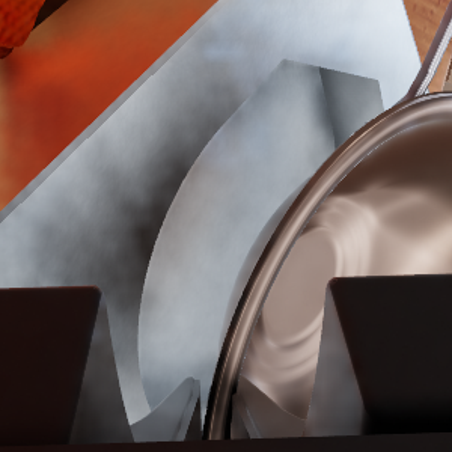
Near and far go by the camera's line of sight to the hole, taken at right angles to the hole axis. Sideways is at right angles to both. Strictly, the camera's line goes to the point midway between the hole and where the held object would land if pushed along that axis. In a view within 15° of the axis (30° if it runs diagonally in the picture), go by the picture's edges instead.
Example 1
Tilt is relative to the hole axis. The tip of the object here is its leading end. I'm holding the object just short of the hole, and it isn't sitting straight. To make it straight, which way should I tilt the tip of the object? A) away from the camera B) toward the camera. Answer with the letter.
B
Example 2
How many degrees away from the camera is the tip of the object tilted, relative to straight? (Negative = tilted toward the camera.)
4°
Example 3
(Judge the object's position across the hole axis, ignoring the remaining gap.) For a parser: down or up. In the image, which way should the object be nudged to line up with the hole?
up
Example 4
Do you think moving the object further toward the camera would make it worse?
No
